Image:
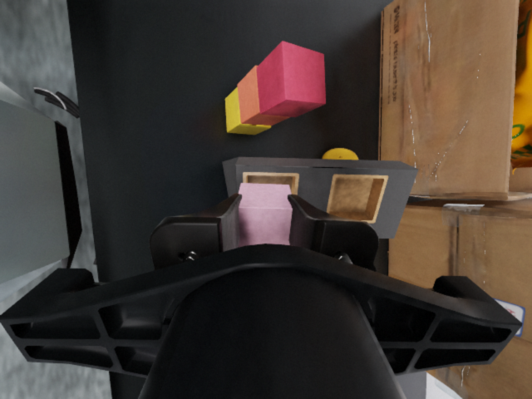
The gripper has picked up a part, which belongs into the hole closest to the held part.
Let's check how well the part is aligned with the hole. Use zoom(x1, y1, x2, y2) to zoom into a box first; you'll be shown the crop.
zoom(220, 130, 330, 240)
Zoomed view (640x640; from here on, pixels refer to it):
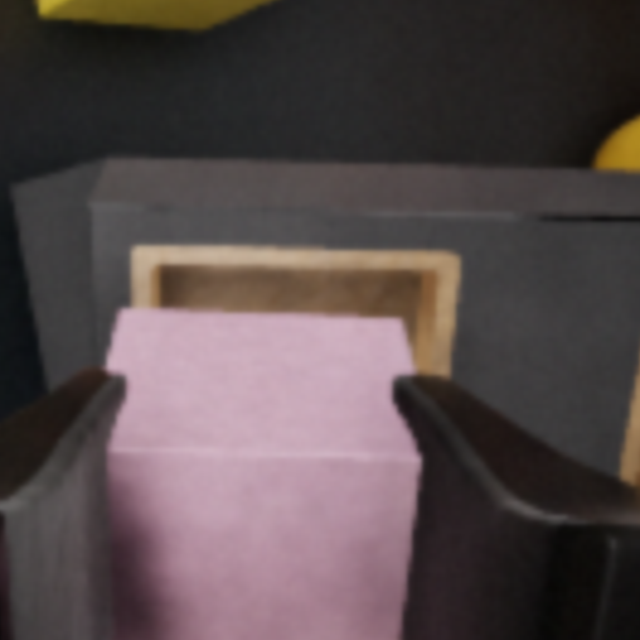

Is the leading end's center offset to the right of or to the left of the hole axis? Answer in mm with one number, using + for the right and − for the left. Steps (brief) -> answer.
Leading end at (255, 432), hole at (289, 397)
Gap along the axis ≈ 14.0 mm
Pushed straight in, it lands at (255, 387)
Its miss has a component of 34.2 px to the left
Scale that way ≈ 7.16 px/mm
Offset = 34.2 / 7.16 = 4.8 mm
So: -4.8

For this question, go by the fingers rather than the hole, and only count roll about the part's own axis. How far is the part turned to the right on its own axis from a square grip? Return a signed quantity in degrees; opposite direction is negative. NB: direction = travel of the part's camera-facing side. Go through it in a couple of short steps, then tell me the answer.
Across its leading end, its midline runs from (118, 428) to (390, 436)
Square in the fingers, that would run from (118, 428) to (390, 435)
So it's rolled about 0°
So: 0

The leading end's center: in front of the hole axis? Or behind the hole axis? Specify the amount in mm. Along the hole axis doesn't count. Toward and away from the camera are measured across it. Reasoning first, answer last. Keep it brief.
Leading end at (255, 432), hole at (289, 397)
Gap along the axis ≈ 14.0 mm
Pushed straight in, it lands at (255, 387)
Its miss has a component of 10.6 px toward the viewer
Scale that way ≈ 6.45 px/mm
Offset = 10.6 / 6.45 = 1.6 mm
So: 1.6 mm in front

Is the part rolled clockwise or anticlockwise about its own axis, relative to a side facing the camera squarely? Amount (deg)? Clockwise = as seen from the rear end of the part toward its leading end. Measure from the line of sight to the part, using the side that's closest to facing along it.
3° clockwise

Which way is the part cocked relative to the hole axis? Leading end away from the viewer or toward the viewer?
Toward

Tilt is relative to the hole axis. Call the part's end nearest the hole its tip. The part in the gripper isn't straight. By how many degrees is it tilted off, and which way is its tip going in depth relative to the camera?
4°, tip toward the camera
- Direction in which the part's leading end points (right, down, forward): [-0.01, -0.50, 0.87]
